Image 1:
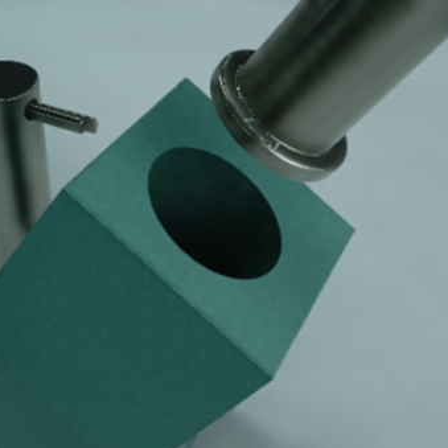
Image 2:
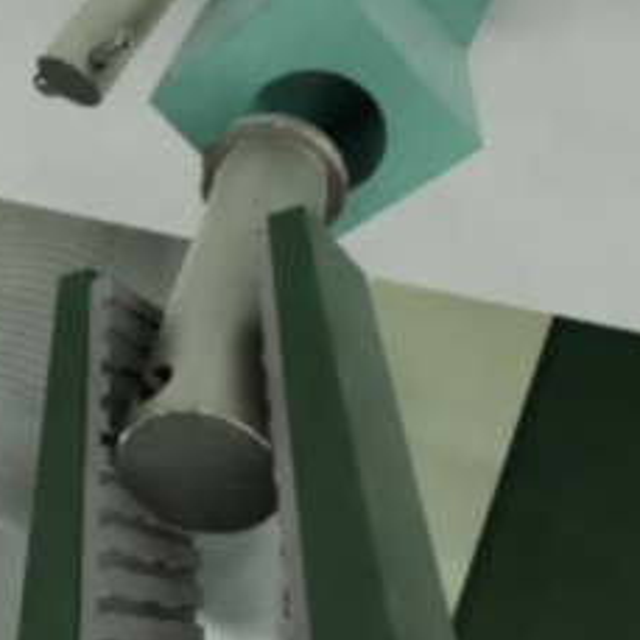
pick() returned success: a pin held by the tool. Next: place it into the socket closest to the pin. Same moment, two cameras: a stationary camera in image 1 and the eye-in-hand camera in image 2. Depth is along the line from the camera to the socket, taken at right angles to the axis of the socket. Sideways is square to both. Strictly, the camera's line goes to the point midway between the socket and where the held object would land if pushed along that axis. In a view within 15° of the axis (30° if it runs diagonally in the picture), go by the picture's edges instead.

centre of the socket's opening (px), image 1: (216, 210)
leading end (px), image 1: (273, 120)
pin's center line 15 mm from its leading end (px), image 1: (333, 58)
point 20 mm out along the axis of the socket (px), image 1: (286, 140)
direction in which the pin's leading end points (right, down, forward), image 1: [-0.48, 0.55, 0.68]
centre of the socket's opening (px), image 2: (313, 136)
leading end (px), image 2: (273, 177)
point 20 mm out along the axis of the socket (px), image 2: (304, 189)
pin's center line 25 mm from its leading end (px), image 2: (253, 260)
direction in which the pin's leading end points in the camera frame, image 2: [0.17, -0.45, 0.87]
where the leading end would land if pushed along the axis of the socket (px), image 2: (285, 130)
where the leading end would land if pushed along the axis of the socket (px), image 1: (211, 185)
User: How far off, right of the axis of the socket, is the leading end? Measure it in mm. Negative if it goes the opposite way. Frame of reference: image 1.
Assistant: -3.8
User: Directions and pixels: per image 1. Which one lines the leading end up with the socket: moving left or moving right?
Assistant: right
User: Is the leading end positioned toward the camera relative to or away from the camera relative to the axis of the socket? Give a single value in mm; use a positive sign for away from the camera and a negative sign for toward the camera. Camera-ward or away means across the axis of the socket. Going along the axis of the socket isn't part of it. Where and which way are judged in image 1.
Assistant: 4.3
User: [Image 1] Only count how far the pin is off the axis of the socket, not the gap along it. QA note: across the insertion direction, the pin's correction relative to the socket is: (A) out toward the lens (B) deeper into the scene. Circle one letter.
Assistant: A
